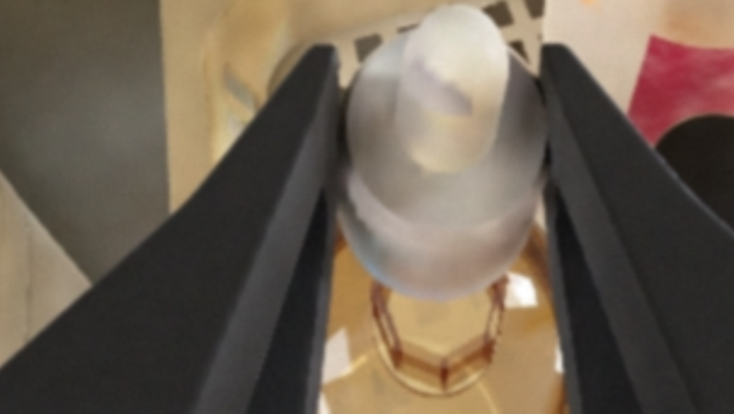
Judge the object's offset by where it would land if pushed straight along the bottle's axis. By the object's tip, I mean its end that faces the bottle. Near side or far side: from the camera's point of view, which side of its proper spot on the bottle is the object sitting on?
Far side
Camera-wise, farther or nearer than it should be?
Farther
